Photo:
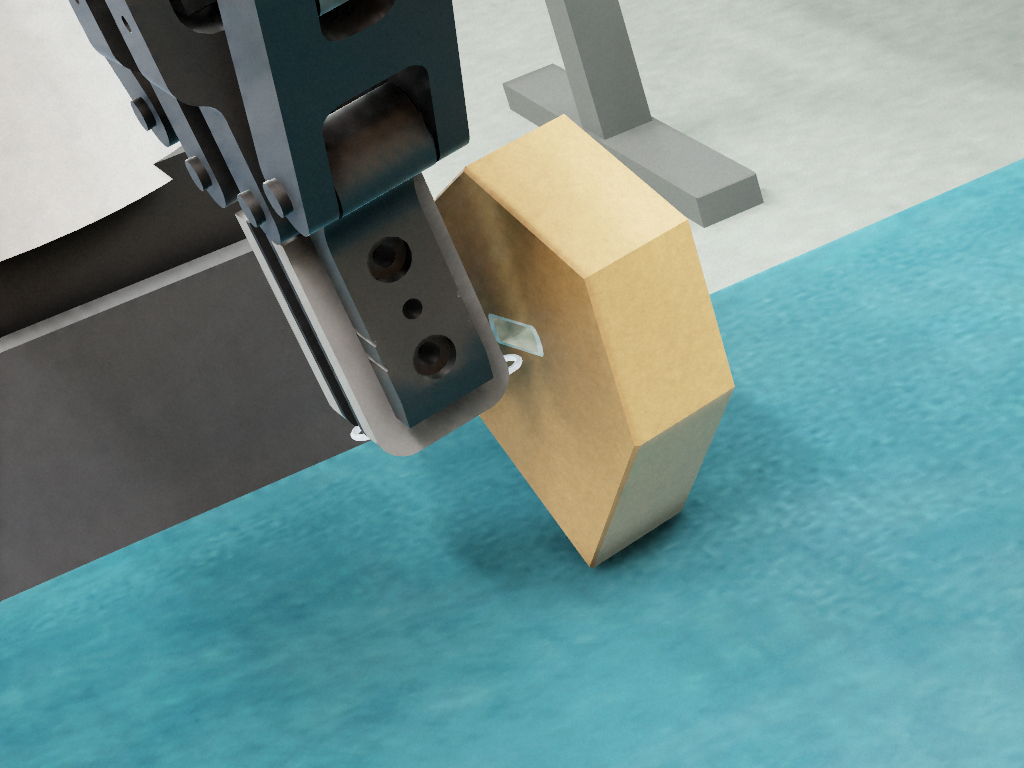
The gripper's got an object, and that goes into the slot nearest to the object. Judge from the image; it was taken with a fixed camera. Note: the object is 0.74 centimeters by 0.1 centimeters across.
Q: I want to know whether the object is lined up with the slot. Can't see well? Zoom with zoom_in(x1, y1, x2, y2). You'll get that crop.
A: zoom_in(440, 280, 580, 420)
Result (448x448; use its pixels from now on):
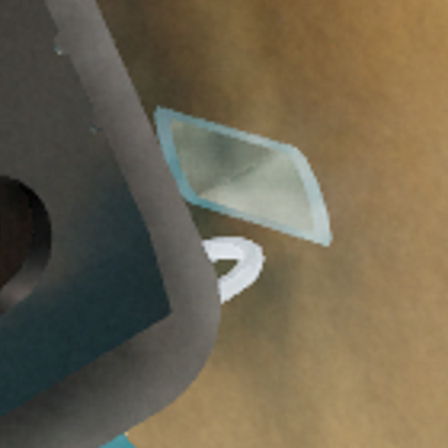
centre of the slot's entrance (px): (241, 175)
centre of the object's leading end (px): (255, 246)
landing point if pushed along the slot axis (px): (268, 239)
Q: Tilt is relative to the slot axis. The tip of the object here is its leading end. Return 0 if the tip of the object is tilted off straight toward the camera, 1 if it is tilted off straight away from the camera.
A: 0
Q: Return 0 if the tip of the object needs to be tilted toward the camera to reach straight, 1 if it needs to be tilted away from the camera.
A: 1
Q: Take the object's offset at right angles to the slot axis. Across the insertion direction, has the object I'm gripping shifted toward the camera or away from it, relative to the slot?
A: It has shifted away from the camera.
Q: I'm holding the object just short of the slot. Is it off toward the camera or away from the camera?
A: It's off away from the camera.
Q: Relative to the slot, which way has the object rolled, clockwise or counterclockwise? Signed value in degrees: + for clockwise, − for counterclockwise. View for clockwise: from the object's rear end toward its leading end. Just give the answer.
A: -5
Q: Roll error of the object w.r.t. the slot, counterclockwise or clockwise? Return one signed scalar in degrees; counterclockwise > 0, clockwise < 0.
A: 5
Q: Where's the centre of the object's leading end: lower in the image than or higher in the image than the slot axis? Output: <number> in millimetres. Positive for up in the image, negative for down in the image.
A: -3.2
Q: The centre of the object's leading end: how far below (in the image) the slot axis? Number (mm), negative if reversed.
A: 3.2
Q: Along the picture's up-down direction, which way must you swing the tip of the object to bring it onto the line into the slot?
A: Upward
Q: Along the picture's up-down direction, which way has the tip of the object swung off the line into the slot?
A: Downward
